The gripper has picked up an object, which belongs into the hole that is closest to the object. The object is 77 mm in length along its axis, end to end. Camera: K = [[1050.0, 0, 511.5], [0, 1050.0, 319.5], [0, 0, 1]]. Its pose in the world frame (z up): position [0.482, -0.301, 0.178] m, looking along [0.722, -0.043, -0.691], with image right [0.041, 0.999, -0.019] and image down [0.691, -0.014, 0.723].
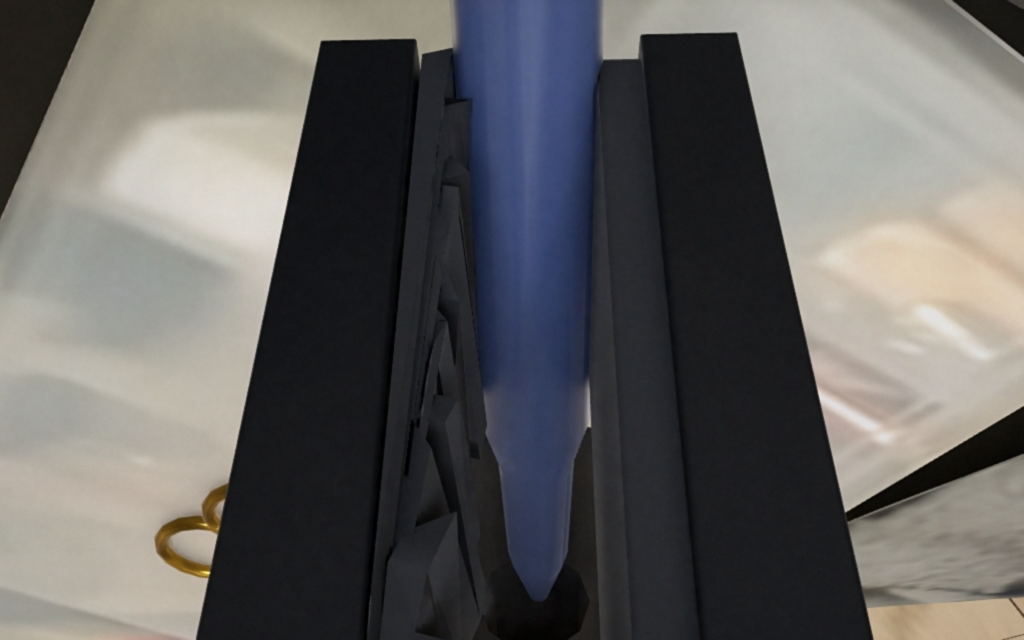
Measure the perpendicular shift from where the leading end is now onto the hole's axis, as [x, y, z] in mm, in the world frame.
[0.0, -0.5, -0.2]
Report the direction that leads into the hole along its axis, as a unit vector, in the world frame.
[1.00, 0.00, 0.00]
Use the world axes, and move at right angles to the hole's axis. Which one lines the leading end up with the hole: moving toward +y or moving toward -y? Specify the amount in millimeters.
-y, 0.5 mm
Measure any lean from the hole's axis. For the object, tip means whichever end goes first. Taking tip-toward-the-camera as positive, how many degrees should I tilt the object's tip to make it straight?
-5 degrees
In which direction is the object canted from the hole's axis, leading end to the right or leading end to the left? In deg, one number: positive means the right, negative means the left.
-1
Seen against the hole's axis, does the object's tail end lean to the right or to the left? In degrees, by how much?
right, 1 deg
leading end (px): (538, 593)
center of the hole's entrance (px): (534, 601)
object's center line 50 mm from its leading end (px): (531, 204)
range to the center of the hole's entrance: 11.7 cm
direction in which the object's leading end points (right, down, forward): [0.03, 0.75, 0.66]
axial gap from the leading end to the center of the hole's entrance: 1.9 mm
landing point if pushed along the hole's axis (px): (539, 602)
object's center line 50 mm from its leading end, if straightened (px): (523, 241)
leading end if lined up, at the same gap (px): (534, 592)
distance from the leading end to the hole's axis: 0.5 mm
